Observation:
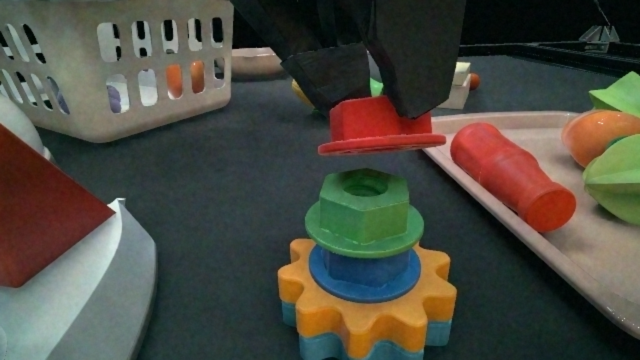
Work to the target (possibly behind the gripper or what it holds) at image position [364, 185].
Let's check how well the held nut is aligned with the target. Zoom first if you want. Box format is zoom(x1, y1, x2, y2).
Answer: zoom(270, 60, 460, 250)
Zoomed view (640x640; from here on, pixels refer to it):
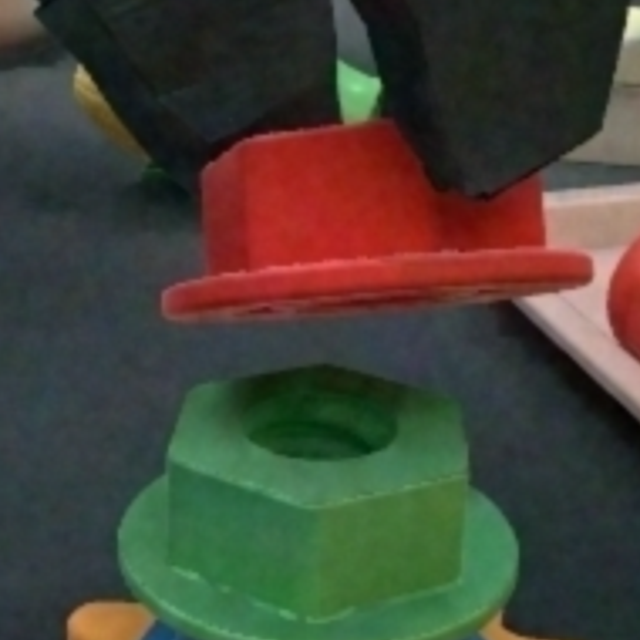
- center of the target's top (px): [318, 423]
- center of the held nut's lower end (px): [373, 304]
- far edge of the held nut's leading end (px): [378, 312]
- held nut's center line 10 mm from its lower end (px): [364, 181]
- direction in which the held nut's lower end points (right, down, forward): [0.07, 1.00, 0.02]
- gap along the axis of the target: 9.7 mm
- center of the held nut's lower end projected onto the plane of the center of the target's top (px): [367, 411]
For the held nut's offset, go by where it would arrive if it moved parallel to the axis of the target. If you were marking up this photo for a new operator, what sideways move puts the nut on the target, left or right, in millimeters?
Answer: Left, 4.0 mm
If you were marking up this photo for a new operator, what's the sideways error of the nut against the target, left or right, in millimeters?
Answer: Right, 4.0 mm
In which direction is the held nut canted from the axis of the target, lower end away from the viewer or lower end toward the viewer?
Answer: toward
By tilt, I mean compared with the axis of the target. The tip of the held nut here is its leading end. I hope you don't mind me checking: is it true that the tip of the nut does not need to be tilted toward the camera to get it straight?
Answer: Yes
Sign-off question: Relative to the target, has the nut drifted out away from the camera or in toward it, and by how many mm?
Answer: Out away from the camera, 2.8 mm
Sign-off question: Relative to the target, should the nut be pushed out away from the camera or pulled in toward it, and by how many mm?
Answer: In toward the camera, 2.8 mm
